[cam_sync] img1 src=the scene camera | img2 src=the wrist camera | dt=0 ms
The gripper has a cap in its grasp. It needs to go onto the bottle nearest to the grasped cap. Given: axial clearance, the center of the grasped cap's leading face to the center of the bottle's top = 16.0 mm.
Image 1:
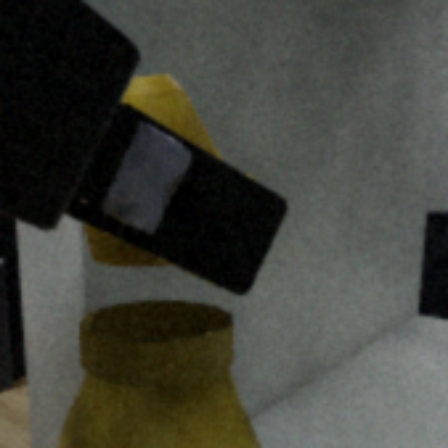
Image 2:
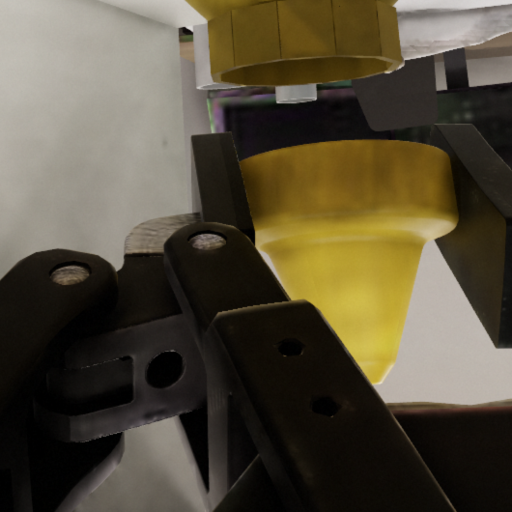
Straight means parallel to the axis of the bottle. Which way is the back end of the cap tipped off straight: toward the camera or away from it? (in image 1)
The back end is tipped toward the camera.
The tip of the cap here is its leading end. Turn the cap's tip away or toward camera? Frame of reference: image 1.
toward
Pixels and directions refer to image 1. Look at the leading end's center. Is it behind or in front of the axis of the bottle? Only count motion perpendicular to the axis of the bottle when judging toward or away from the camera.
behind
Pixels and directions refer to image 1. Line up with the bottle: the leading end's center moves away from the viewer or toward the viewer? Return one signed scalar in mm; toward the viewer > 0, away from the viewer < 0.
7
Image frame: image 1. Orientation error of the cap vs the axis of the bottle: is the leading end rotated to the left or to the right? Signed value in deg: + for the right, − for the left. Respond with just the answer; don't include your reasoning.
9.0
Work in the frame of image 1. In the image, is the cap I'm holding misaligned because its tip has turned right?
Yes
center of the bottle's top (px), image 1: [159, 318]
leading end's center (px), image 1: [179, 240]
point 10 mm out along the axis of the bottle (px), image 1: [158, 273]
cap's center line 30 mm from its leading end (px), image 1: [155, 102]
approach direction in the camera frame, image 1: [-0.04, 0.97, 0.23]
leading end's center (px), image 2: [336, 167]
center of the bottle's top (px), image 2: [304, 72]
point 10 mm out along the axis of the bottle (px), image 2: [309, 131]
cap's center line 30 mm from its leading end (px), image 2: [355, 350]
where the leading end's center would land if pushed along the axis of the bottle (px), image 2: [327, 77]
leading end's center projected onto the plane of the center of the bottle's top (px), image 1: [180, 309]
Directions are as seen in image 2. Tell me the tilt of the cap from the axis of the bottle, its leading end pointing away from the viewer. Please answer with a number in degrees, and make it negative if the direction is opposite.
10.2
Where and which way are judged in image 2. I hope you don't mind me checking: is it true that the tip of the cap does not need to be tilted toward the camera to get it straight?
No
